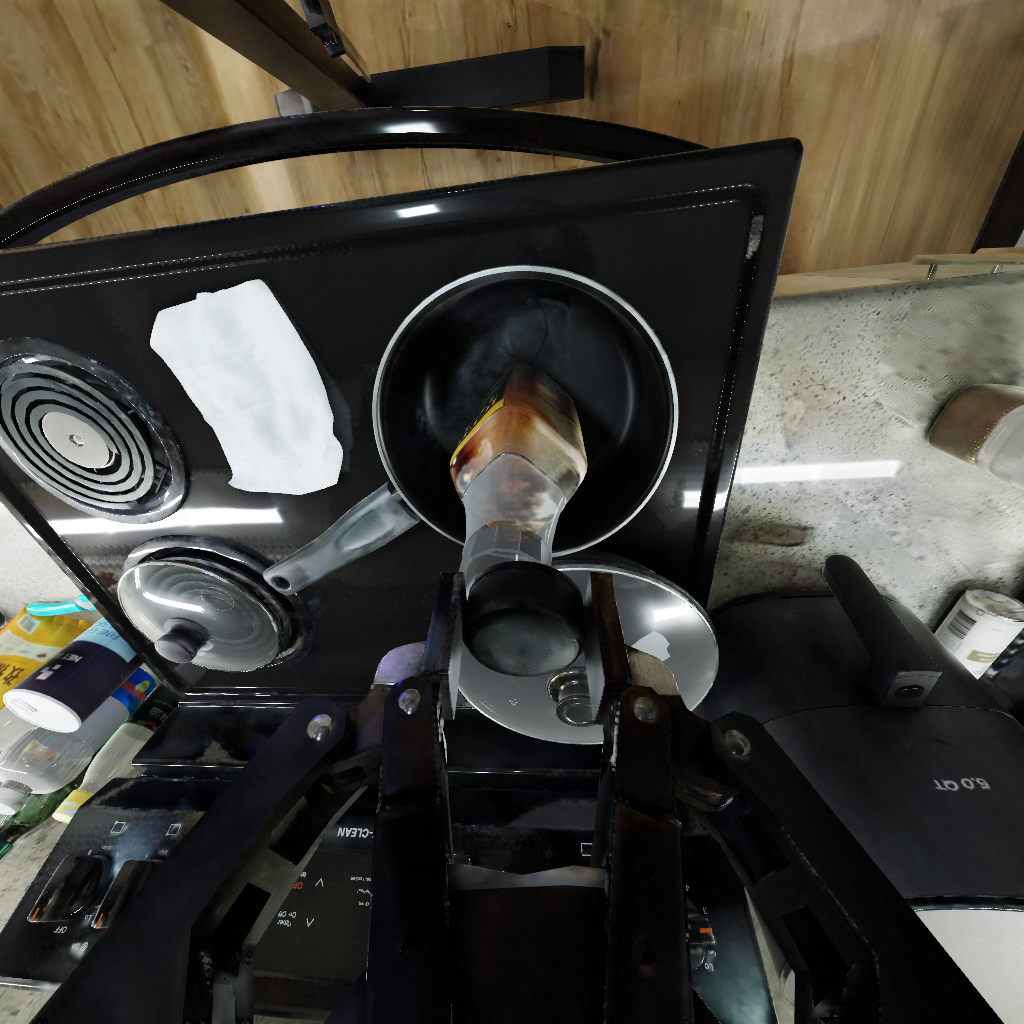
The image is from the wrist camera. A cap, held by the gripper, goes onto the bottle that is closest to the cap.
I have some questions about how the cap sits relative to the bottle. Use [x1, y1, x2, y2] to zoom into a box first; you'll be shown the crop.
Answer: [390, 520, 610, 740]
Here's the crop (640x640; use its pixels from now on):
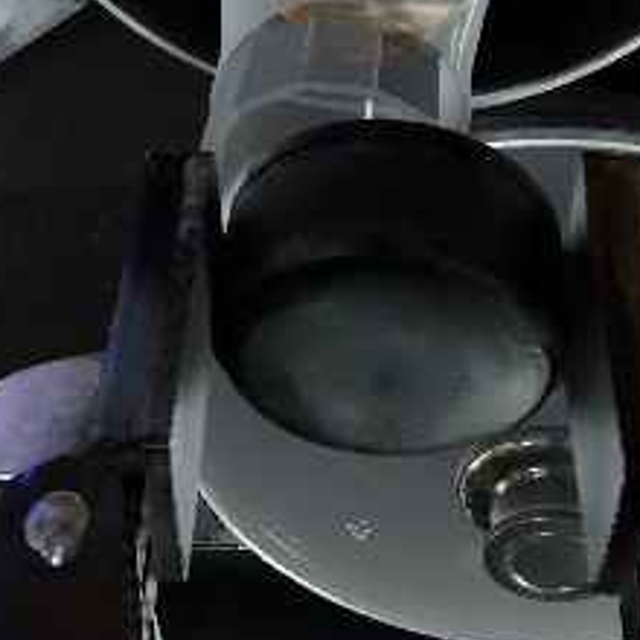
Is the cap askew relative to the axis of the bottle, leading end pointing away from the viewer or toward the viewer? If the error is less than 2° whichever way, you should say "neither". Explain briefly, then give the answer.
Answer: If it were straight, the cap would be seen about 44° from end-on
It's seen about 48° from end-on
Its tail end leans 48 - 44 = 4° away from the viewer, so its leading end points toward the viewer
=> Toward
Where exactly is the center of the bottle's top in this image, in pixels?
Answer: (332, 190)
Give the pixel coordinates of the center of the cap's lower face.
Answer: (395, 228)
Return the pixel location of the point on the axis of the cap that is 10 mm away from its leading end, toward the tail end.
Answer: (392, 295)
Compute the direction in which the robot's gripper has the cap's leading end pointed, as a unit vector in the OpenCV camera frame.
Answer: [0.06, -0.59, 0.81]
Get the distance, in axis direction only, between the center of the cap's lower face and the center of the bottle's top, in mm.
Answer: 6.0 mm
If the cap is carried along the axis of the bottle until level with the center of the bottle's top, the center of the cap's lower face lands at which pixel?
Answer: (397, 193)
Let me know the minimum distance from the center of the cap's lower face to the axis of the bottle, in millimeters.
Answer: 8.1 mm
